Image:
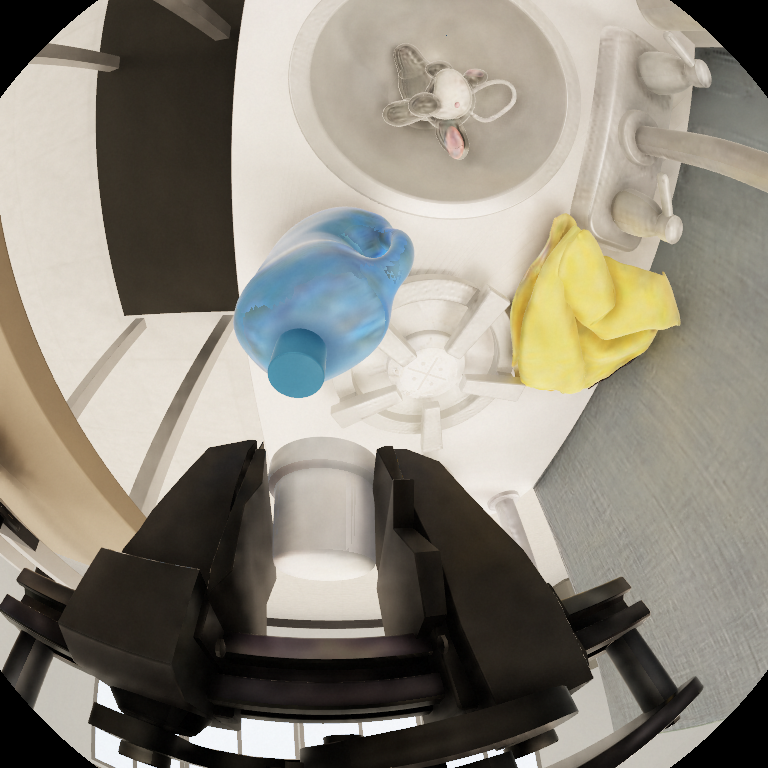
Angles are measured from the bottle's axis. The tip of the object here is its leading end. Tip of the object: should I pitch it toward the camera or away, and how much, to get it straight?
Away, 2°

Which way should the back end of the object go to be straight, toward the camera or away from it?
Toward the camera, by 2°.

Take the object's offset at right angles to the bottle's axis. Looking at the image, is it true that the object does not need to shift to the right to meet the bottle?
Yes

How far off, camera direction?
7.4 mm too far from the camera.
